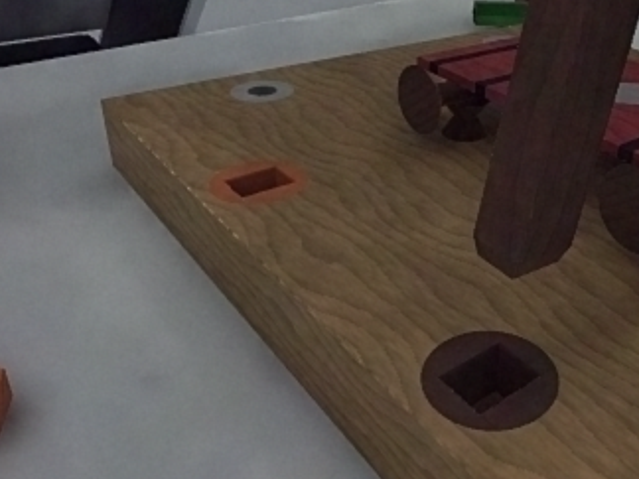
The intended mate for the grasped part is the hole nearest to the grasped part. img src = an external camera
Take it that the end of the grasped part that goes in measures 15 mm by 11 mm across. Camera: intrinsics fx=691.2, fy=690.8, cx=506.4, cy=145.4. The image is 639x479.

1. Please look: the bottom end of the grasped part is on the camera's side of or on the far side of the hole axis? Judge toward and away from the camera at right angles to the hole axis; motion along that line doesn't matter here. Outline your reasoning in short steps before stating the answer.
Leading end at [517, 259], hole at [490, 376]
Gap along the axis ≈ 31.3 mm
Pushed straight in, it lands at [506, 392]
Its miss has a component of 14.4 px towards the camera
Scale that way ≈ 3.66 px/mm
Offset = 14.4 / 3.66 = 3.9 mm
Final answer: camera's side

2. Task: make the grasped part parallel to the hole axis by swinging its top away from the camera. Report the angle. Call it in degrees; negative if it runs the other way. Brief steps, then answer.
If it were straight, the grasped part would be seen about 56° from end-on
It's seen about 61° from end-on
Its top leans 61 - 56 = 5° away from the camera, so its leading end points towards the camera
Final answer: -5

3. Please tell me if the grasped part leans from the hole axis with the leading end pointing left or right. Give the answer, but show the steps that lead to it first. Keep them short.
Leading end at [517, 259]
30 mm back along its center line: [560, 102]
If it were straight, that would be at [531, 102]
The difference has a component of 28.9 px right
At about 6.2 px/mm, that's 28.9 / 6.2 = 4.7 mm
Its top leans asin(4.7 / 30) = 9° that way, so its leading end points left
Final answer: left
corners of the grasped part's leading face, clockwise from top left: [473, 255], [523, 238], [561, 263], [511, 283]
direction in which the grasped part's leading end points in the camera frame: [-0.22, 0.91, 0.35]
